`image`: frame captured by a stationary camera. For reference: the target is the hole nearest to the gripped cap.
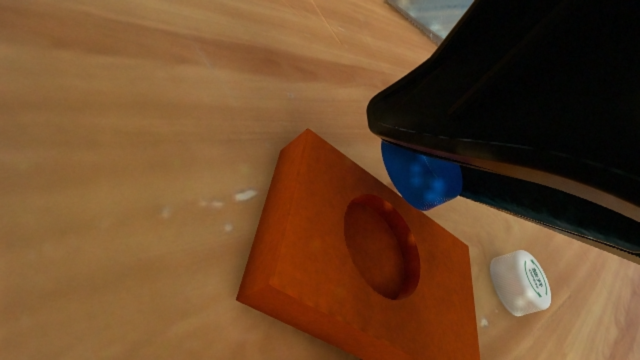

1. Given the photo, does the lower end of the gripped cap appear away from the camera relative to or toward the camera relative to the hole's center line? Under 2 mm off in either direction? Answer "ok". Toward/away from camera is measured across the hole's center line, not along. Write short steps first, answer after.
Leading end at (408, 169), hole at (384, 244)
Gap along the axis ≈ 12.5 mm
Pushed straight in, it lands at (382, 185)
Its miss has a component of 25.6 px away from the camera
Scale that way ≈ 1.64 px/mm
Offset = 25.6 / 1.64 = 15.6 mm
Answer: Away
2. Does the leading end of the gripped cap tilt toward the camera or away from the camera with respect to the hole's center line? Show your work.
If it were straight, the gripped cap would be seen about 62° from end-on
It's seen about 65° from end-on
Its tail end leans 65 - 62 = 3° away from the camera, so its leading end points toward the camera
Answer: Toward
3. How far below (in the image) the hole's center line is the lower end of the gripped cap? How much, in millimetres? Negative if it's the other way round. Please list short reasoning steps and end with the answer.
Leading end at (408, 169), hole at (384, 244)
Gap along the axis ≈ 12.5 mm
Pushed straight in, it lands at (382, 185)
Its miss has a component of 53.5 px up in the image
Scale that way ≈ 2.93 px/mm
Offset = 53.5 / 2.93 = 18.3 mm
Answer: -18.3
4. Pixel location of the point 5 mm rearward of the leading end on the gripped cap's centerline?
(421, 163)
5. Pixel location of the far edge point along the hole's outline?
(409, 228)
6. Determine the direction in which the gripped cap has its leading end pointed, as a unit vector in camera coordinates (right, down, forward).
[-0.69, 0.40, 0.60]
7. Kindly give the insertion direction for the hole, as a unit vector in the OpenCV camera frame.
[-0.64, 0.43, 0.63]
